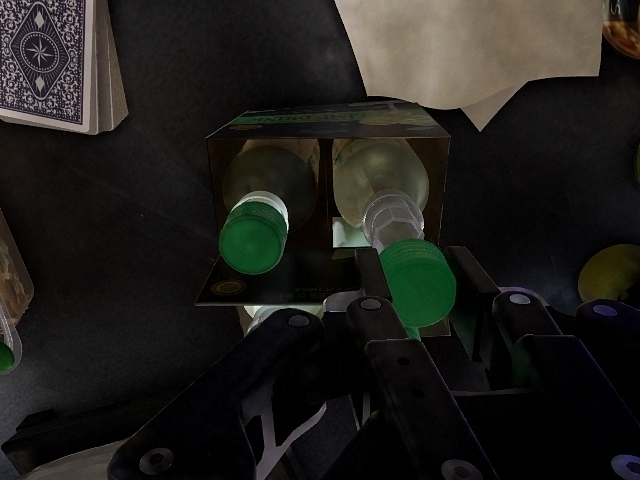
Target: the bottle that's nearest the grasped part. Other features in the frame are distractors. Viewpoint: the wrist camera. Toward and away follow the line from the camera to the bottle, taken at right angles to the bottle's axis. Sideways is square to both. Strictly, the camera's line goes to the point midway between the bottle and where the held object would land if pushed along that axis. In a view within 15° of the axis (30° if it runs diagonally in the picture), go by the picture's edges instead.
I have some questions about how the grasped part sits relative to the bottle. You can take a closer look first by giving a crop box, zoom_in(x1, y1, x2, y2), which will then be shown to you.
zoom_in(330, 200, 470, 340)
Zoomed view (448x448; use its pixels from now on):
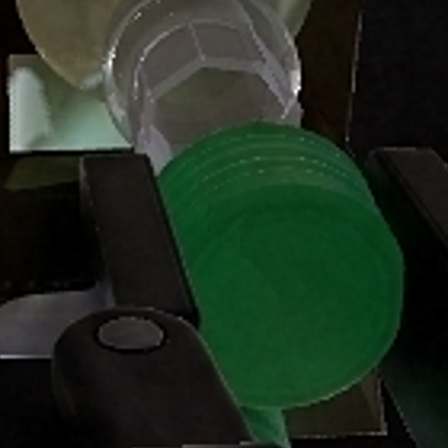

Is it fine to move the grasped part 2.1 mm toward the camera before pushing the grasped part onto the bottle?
Yes. It's already straight, so go ahead.
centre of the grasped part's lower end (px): (251, 225)
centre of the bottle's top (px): (218, 132)
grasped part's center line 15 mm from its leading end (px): (278, 291)
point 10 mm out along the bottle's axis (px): (230, 166)
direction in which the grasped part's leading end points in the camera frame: [-0.01, -0.38, 0.92]
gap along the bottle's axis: 20.9 mm
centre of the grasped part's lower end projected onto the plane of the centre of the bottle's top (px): (225, 147)
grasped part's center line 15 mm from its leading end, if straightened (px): (274, 292)
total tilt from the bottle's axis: 1 deg
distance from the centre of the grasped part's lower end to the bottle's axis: 2.2 mm
